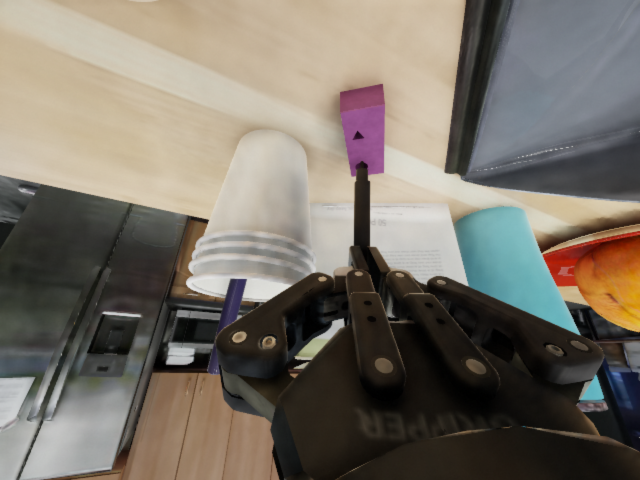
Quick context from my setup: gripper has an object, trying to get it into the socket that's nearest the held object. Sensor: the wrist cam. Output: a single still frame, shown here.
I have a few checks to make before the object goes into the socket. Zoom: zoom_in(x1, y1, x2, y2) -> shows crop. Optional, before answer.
zoom_in(310, 100, 410, 200)
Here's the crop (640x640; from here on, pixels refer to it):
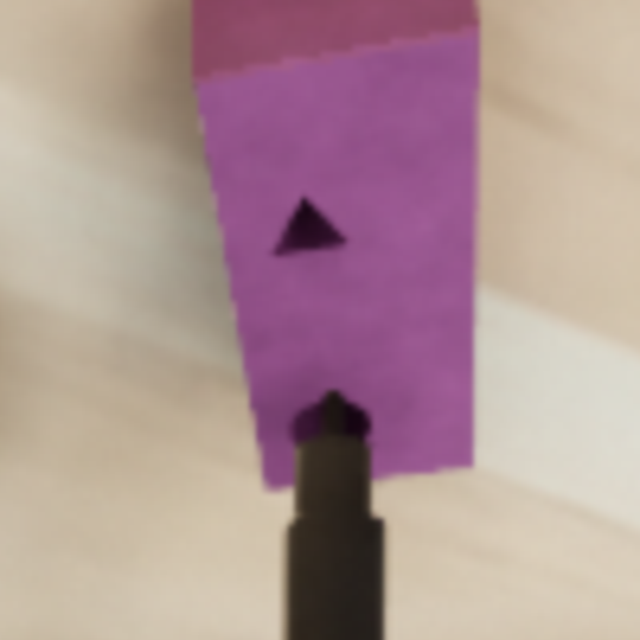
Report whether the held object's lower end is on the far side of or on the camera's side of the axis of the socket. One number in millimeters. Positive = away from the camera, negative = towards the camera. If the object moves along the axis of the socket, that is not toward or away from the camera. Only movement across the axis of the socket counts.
-9
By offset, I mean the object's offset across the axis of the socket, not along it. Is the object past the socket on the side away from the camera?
No
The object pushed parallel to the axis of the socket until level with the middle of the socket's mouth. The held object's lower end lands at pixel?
(332, 371)
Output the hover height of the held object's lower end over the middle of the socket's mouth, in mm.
3
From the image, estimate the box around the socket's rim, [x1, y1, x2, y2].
[289, 399, 370, 454]
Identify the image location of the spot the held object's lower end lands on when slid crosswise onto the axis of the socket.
(330, 447)
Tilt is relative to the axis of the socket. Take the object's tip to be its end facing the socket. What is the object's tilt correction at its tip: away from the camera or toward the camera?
The tip needs 17° away from the camera.
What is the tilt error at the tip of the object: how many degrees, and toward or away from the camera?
17° toward the camera
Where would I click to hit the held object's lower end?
(333, 391)
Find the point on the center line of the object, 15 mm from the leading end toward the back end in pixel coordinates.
(332, 521)
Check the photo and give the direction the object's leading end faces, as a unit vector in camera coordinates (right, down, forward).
[0.03, -0.99, 0.11]
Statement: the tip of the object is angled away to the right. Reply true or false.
true
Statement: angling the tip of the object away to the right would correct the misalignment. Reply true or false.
false
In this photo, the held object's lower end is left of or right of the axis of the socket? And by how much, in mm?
1 mm right
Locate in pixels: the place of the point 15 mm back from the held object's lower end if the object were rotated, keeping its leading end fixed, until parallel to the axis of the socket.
(338, 500)
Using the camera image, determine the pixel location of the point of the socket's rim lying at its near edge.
(328, 399)
